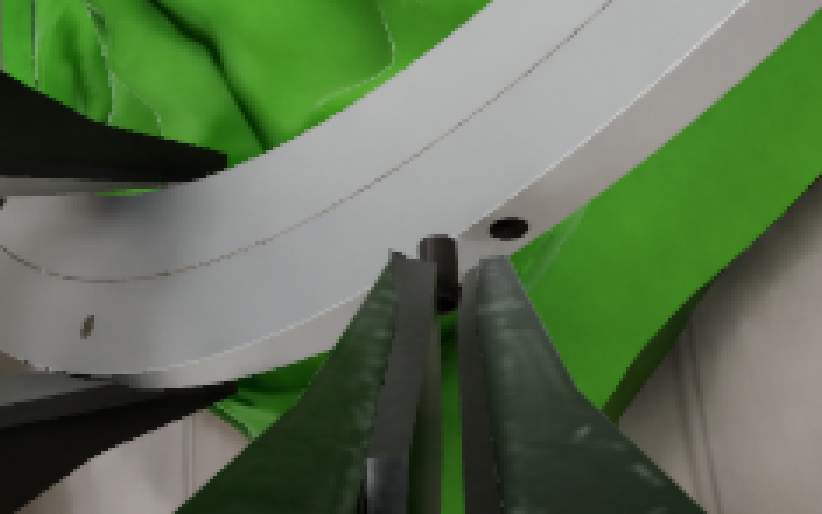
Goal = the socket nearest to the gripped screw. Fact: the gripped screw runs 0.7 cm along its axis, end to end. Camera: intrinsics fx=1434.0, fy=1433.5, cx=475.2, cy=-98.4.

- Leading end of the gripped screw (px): (437, 245)
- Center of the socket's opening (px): (508, 229)
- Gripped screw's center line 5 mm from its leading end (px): (439, 287)
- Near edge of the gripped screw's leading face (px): (436, 235)
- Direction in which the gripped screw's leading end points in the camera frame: [-0.07, -0.70, 0.71]
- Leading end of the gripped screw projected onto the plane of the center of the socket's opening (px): (435, 222)
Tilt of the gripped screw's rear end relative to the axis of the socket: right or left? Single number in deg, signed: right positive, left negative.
0
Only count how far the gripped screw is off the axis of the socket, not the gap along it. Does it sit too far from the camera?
No.
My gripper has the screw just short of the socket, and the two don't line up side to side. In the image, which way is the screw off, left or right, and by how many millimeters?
Left, 7.9 mm
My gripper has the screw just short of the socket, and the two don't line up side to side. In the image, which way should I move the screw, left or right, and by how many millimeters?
Right, 7.9 mm
